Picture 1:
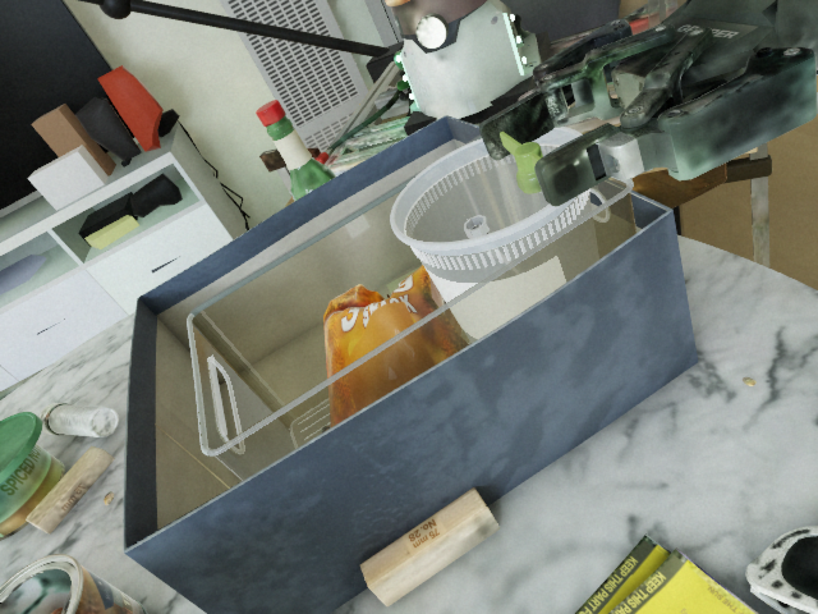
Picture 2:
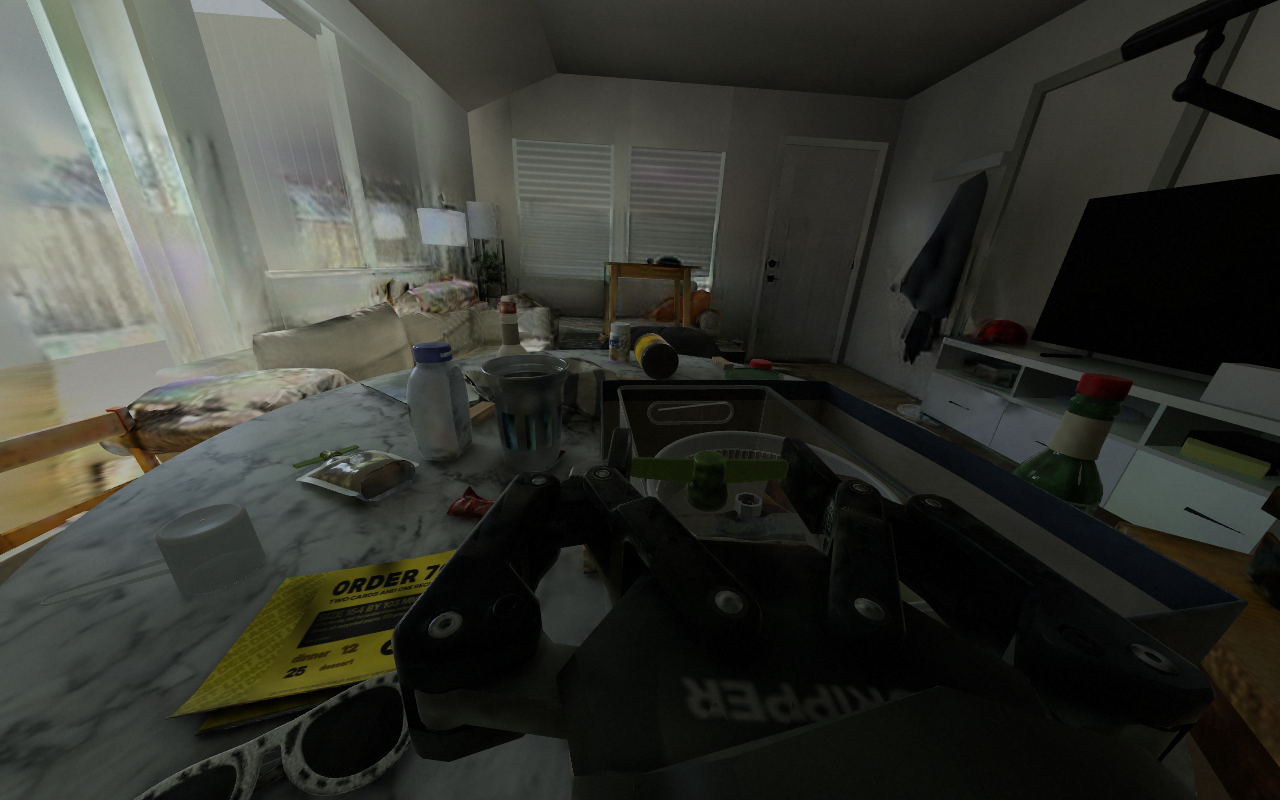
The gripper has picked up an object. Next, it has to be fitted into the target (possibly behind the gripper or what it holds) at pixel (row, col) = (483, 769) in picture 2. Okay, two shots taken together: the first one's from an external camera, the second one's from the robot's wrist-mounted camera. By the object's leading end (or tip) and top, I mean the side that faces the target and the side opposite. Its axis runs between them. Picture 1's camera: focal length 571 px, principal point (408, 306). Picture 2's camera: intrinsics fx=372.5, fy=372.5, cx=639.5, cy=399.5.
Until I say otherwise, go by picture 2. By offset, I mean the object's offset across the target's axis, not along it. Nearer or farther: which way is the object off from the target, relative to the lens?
Nearer

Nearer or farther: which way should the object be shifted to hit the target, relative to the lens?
Farther

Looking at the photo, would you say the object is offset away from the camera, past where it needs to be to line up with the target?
No

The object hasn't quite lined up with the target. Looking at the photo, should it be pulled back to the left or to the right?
It should be pulled back to the right.

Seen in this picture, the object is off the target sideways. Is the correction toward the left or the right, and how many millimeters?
Toward the right, 25.8 mm
